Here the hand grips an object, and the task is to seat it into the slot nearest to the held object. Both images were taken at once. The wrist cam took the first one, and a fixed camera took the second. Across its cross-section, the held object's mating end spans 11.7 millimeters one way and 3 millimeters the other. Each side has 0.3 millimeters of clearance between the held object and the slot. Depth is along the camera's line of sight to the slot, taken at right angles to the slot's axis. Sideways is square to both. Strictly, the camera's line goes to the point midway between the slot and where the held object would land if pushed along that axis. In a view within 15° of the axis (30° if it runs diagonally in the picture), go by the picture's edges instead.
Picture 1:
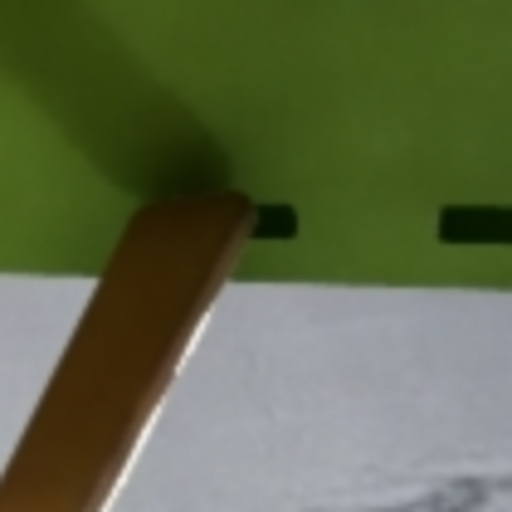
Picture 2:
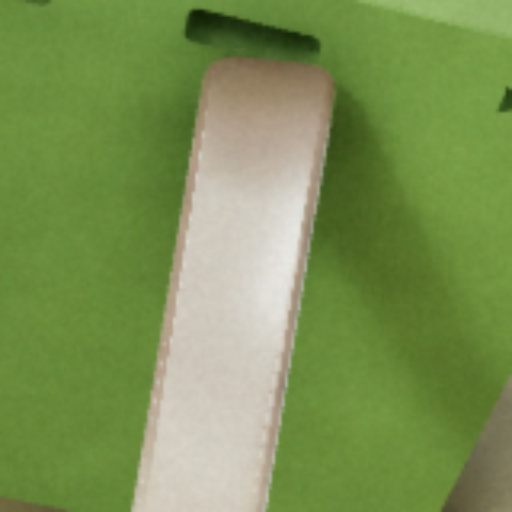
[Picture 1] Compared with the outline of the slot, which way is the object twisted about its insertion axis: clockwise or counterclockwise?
It's twisted counterclockwise.
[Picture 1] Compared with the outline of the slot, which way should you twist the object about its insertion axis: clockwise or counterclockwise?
Twist it clockwise.
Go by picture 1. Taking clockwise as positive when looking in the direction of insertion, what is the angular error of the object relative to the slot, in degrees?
-10°
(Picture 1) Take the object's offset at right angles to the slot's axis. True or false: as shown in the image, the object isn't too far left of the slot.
False
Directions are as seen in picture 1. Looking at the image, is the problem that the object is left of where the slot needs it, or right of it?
It's left of it.
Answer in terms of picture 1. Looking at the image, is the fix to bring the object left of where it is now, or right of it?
The fix is to bring it right.
